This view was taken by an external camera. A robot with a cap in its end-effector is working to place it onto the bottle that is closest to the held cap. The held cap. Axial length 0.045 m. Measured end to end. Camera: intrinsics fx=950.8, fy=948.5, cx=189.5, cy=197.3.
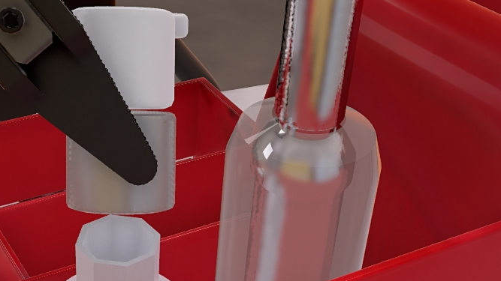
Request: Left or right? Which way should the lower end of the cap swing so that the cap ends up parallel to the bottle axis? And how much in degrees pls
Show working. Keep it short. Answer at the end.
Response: Lower end at (120, 207)
30 mm back along its center line: (121, 76)
If it were straight, that would be at (121, 93)
The difference has a component of 0.1 px right
At about 4.56 px/mm, that's 0.1 / 4.56 = 0.0 mm
Its rear end leans asin(0.0 / 30) = 0° that way
Final answer: 0°

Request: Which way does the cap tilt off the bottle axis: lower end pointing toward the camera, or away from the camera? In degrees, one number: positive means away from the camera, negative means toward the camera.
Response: -28
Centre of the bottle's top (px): (118, 239)
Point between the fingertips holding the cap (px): (149, 175)
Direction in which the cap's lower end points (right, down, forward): [-0.02, 0.99, 0.13]
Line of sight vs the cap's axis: 82°
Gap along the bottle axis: 9.3 mm
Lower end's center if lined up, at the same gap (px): (118, 208)
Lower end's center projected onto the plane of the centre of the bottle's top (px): (120, 239)
